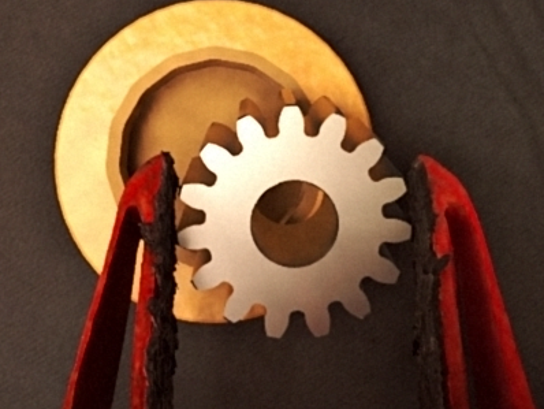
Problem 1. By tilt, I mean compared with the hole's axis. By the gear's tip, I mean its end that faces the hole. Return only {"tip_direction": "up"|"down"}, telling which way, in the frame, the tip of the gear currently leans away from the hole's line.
{"tip_direction": "up"}
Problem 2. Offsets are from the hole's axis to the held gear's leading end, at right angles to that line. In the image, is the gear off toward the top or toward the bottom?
Bottom
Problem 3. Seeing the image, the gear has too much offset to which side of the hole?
The right
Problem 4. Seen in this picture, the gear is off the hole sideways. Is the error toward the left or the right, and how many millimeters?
Toward the right, 15.5 mm
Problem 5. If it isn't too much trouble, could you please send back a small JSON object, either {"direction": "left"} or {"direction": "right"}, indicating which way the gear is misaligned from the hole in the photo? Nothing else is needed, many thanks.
{"direction": "right"}
